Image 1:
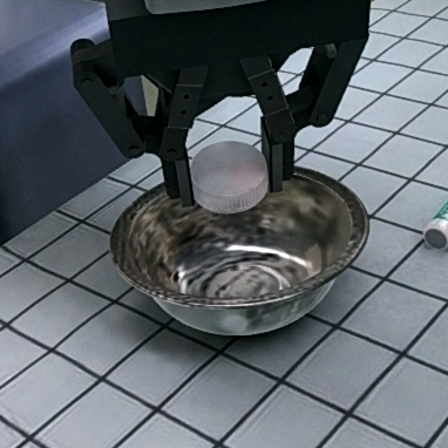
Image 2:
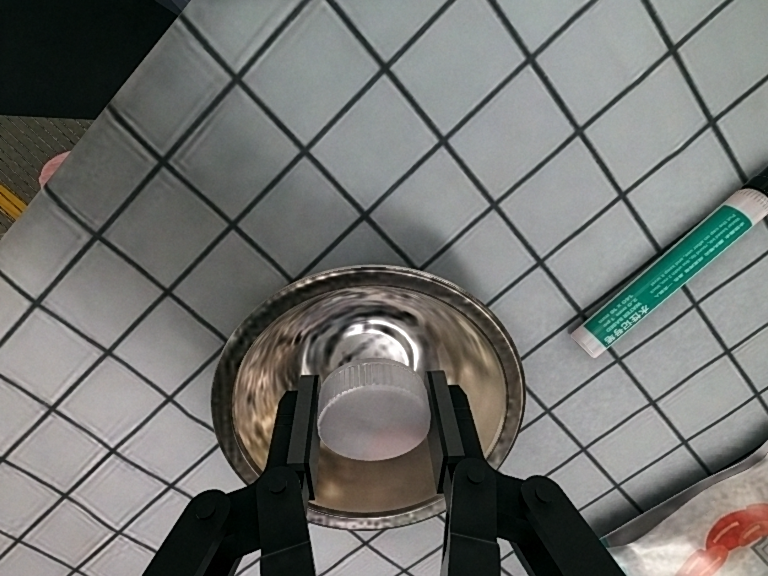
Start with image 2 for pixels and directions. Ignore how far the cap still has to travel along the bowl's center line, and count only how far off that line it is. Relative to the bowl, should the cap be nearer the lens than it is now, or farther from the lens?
Farther
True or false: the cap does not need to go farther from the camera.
False
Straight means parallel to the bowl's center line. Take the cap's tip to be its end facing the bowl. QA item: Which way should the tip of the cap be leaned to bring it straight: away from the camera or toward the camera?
The tip should be leaned 13° away from the camera.
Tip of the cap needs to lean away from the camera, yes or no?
Yes
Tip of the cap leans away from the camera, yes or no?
No
